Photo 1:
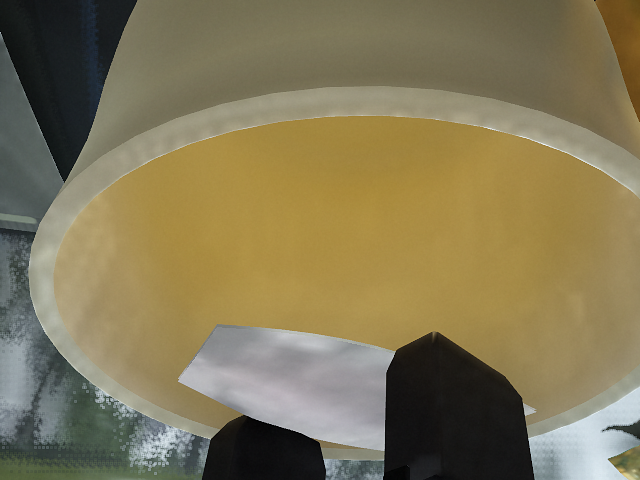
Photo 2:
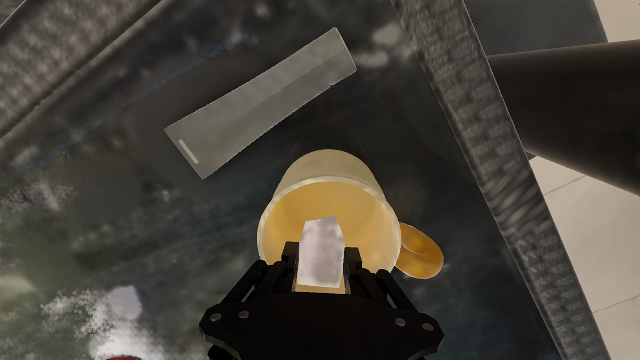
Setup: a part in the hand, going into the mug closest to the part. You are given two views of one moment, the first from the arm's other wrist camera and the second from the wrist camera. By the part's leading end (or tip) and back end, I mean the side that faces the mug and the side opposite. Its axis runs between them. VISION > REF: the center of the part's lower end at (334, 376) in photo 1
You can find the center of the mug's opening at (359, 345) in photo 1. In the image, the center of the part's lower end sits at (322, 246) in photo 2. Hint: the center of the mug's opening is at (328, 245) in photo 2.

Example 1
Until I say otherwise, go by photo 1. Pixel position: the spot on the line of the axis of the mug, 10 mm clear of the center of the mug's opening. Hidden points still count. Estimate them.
(359, 410)
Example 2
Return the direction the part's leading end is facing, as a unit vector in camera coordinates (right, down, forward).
[-0.08, -0.84, 0.54]
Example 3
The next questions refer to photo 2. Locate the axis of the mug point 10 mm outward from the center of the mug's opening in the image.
(328, 254)
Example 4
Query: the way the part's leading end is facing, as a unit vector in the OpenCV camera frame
[0.03, -0.48, 0.87]
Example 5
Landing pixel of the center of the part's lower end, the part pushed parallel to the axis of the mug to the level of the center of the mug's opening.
(322, 242)
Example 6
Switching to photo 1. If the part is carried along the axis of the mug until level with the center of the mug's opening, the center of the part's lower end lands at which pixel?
(334, 351)
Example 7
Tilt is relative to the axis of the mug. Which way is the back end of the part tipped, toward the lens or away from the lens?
Away from the lens
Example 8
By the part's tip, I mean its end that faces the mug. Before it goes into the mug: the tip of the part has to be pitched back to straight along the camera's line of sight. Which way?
Away from the lens
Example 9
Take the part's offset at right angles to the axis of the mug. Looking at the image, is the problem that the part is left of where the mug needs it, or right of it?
It's left of it.
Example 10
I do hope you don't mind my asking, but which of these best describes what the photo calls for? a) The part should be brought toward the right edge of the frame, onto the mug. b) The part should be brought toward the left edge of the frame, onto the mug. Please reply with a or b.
a
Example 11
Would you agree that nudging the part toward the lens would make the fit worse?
No
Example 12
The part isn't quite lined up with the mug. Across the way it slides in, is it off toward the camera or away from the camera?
away
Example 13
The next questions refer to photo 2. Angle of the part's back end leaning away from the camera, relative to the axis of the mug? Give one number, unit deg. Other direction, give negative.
8.8
